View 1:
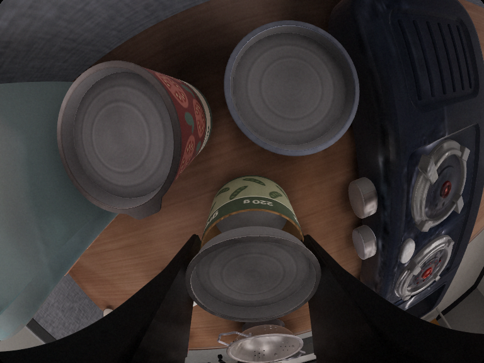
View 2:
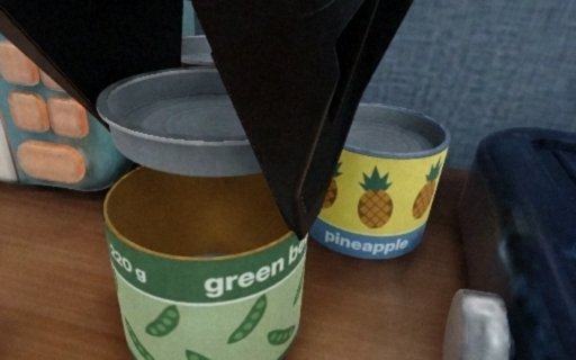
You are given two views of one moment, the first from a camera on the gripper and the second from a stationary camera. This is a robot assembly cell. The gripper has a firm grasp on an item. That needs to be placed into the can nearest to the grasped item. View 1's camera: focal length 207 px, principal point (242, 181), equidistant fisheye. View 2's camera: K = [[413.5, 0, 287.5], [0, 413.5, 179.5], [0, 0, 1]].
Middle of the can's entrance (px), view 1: (253, 254)
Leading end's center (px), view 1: (253, 273)
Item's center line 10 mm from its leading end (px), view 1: (253, 288)
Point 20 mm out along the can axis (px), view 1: (255, 279)
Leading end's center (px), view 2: (217, 130)
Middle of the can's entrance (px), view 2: (210, 194)
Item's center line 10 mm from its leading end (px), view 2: (216, 98)
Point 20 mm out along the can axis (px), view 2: (209, 135)
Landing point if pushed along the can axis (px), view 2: (218, 187)
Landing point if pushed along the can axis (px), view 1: (251, 248)
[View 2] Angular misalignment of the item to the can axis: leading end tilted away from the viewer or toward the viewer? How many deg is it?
0°
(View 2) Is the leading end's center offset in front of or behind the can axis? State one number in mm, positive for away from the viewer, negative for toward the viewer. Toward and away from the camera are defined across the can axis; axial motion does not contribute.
4.5
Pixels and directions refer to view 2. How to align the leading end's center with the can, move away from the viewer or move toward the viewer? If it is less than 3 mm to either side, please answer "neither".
Toward
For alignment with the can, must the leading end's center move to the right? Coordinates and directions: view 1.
Yes
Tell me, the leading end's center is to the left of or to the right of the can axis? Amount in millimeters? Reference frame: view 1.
0.9 mm left
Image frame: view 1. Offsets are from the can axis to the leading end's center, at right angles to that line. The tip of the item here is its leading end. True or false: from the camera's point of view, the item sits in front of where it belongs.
True
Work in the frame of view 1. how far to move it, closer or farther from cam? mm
farther, 5.1 mm
